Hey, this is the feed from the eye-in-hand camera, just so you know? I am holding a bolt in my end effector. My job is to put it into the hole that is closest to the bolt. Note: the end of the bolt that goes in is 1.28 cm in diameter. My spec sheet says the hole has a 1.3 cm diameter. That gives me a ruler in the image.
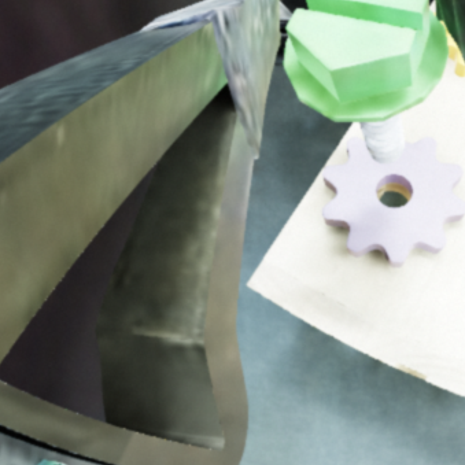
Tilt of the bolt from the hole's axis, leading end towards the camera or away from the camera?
away
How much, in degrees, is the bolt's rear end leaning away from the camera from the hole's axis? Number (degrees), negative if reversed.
-4
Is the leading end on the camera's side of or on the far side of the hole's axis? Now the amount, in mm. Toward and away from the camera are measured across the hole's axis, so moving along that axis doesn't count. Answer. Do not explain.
0.6 mm to the camera's side
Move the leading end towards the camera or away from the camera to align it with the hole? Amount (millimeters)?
0.6 mm away
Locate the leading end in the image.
(386, 147)
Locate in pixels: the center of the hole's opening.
(394, 190)
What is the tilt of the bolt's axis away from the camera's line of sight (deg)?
25
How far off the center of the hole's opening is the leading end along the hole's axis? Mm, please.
35.3 mm
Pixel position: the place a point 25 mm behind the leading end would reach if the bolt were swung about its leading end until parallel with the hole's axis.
(389, 101)
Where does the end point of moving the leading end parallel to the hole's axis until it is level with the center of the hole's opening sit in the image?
(383, 191)
